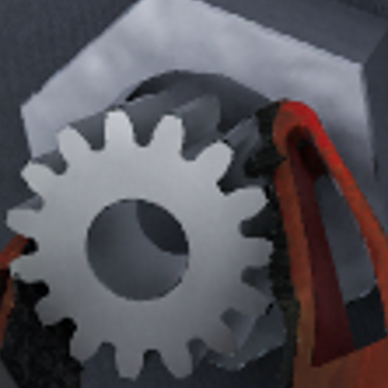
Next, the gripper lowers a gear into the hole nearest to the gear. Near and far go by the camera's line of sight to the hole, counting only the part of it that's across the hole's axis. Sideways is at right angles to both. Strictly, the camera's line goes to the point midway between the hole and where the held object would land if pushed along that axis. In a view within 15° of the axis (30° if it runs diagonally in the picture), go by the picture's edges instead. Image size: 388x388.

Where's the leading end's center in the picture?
(179, 211)

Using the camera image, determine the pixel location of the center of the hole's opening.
(197, 192)

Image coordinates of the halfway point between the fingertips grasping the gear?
(163, 219)

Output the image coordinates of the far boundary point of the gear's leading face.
(100, 290)

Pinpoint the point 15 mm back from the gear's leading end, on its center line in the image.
(155, 233)

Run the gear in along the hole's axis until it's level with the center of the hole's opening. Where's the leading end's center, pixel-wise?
(189, 202)

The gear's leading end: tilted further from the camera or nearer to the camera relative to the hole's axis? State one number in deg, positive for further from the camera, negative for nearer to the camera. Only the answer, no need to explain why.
11.7

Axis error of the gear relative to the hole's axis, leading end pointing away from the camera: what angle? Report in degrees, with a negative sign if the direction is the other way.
11.7

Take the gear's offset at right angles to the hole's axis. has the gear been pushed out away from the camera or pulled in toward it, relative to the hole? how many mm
pushed out away from the camera, 2.6 mm

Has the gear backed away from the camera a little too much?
Yes

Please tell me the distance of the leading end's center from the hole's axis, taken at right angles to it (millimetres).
2.6
